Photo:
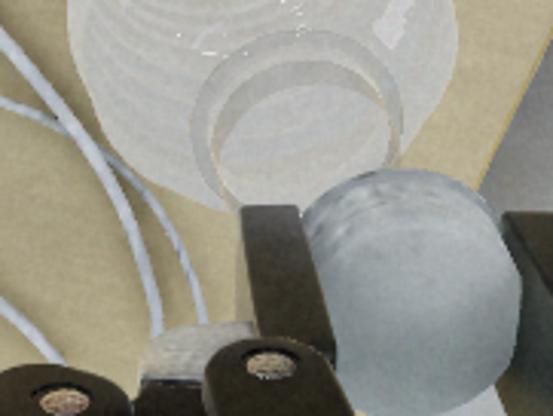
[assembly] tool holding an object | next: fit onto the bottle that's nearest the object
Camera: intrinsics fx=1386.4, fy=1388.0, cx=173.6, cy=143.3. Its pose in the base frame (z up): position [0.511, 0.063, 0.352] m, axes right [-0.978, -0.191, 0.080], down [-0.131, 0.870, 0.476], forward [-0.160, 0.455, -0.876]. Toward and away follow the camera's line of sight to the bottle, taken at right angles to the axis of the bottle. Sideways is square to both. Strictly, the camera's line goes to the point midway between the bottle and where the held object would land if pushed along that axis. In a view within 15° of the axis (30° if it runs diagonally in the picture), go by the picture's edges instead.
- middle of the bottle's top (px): (300, 141)
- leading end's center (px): (394, 276)
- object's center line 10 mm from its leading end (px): (409, 315)
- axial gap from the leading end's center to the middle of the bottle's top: 31 mm
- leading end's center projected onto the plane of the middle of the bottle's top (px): (345, 152)
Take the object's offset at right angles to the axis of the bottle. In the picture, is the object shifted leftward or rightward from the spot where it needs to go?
It's shifted rightward.
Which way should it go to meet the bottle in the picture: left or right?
Left
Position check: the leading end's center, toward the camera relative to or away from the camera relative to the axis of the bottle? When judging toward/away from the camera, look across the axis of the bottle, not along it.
away
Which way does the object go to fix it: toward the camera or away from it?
Toward the camera, 4 mm.
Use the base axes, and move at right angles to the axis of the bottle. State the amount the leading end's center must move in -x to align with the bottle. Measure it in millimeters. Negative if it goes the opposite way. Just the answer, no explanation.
-7
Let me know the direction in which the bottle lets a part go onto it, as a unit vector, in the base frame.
[0.00, 0.00, -1.00]
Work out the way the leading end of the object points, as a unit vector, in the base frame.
[-0.08, 0.12, -0.99]
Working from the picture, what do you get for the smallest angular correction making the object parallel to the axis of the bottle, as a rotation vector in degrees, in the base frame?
[-7, -4, 0]
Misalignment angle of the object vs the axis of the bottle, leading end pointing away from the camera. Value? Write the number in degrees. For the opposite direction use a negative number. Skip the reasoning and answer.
8
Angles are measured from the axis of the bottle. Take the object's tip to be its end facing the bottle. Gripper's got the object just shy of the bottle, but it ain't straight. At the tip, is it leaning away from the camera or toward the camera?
Away
